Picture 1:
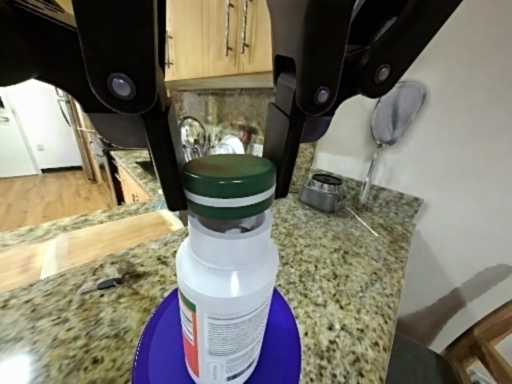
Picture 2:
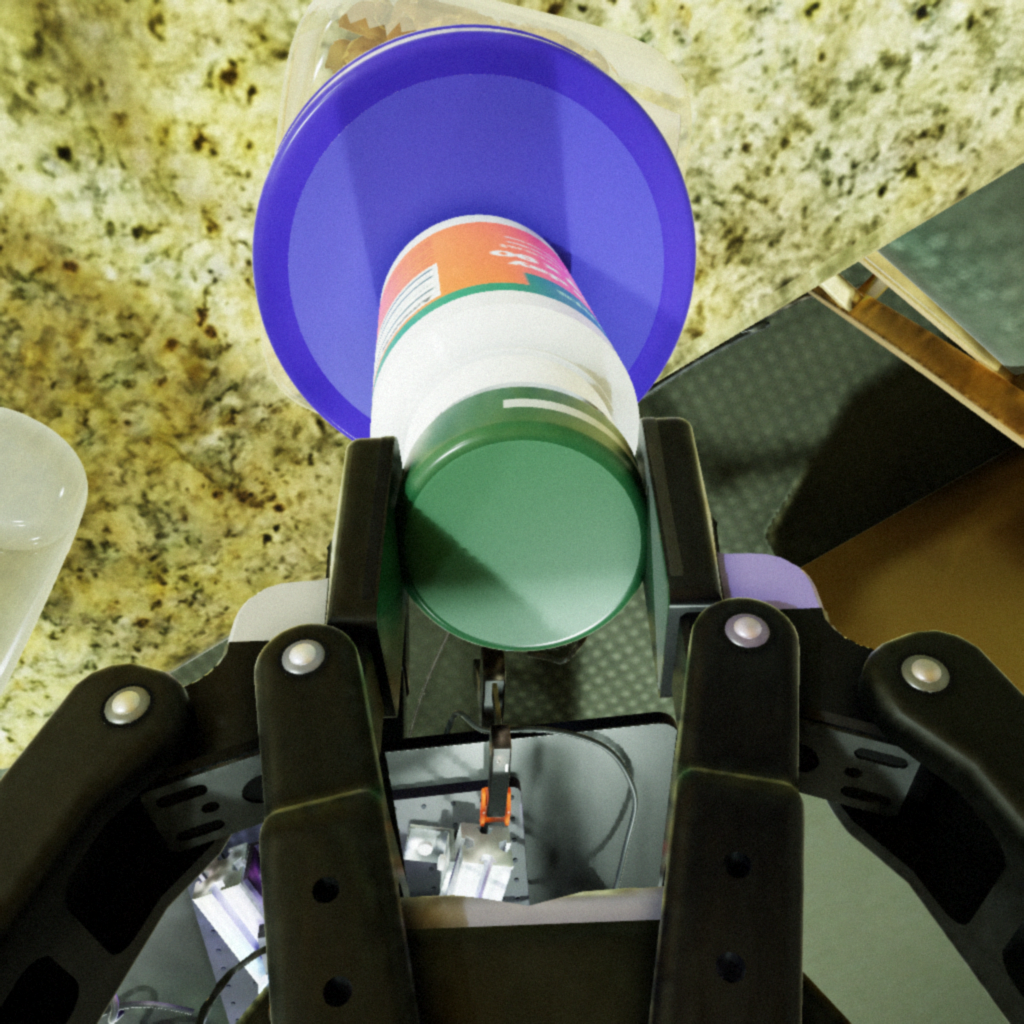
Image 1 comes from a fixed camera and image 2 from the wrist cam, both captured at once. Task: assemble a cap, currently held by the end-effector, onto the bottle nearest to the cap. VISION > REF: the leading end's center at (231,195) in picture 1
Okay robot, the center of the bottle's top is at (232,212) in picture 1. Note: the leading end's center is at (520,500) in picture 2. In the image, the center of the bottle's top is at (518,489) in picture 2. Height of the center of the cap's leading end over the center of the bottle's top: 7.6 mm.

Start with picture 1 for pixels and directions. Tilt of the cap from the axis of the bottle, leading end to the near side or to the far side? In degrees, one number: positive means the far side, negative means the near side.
+1
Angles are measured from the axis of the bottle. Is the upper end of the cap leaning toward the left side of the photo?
Yes
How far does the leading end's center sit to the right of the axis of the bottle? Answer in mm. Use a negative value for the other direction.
-0.7
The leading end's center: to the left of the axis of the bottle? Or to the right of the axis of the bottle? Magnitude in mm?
0.7 mm left
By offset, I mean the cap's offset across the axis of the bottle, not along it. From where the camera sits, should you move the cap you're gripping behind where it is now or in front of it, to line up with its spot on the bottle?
In front
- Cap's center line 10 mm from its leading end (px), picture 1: (230,174)
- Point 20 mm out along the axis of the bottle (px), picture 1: (234,170)
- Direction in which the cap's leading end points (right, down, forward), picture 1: [-0.02, 0.91, 0.42]
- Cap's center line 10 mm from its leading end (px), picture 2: (522,531)
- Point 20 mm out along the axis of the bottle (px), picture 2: (532,549)
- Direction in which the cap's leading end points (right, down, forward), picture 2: [-0.01, -0.47, 0.88]
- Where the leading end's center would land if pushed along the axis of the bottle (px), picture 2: (515,479)
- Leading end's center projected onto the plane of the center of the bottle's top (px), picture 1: (230,210)
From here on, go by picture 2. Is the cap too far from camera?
No
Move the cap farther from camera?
Yes
